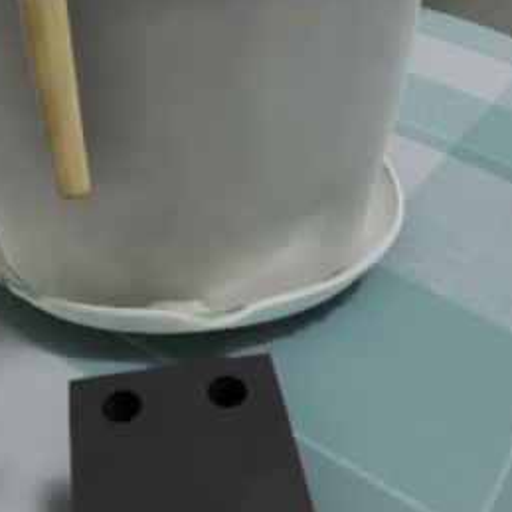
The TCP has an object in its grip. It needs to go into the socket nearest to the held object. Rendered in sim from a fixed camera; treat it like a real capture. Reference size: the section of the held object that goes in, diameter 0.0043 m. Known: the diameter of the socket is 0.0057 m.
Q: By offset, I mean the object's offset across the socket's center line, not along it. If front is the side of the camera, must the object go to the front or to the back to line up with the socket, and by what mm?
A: To the front, 1.6 mm.
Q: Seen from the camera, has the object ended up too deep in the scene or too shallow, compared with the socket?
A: Too deep
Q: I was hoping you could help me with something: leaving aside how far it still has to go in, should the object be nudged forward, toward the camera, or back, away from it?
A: forward
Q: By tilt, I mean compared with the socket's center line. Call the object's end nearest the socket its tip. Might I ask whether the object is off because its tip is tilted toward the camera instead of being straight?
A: Yes
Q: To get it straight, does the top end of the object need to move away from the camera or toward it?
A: Toward
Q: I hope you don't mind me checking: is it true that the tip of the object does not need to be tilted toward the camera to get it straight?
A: Yes
